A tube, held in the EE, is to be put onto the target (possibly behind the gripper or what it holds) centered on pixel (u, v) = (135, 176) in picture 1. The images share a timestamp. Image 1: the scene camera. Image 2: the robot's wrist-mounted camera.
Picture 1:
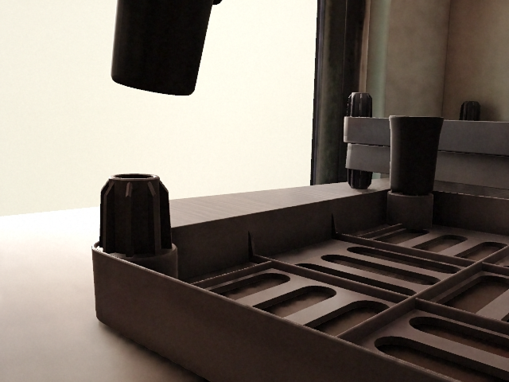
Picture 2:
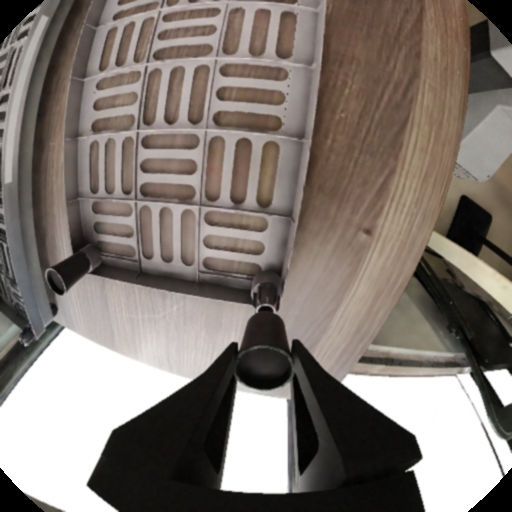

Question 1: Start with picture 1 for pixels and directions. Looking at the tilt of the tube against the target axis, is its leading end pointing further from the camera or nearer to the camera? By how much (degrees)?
Further, 9.5°

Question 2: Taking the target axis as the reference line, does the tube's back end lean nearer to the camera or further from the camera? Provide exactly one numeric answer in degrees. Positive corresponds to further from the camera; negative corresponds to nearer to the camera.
-9.5

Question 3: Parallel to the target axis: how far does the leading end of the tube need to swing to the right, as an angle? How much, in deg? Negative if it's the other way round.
8.4

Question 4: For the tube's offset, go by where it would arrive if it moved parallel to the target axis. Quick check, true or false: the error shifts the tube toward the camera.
True

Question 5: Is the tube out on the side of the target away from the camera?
No
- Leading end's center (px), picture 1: (152, 87)
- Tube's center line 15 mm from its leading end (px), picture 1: (160, 30)
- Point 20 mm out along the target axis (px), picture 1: (134, 105)
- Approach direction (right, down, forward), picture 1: [-0.02, 0.99, 0.15]
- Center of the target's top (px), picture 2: (265, 311)
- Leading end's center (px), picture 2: (265, 327)
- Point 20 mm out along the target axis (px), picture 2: (264, 331)
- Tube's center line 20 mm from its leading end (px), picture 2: (264, 345)
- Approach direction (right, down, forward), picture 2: [0.06, -0.41, 0.91]
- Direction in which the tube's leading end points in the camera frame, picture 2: [0.06, -0.20, 0.98]
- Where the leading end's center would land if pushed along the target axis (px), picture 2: (266, 302)
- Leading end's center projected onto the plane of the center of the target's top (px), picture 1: (153, 178)
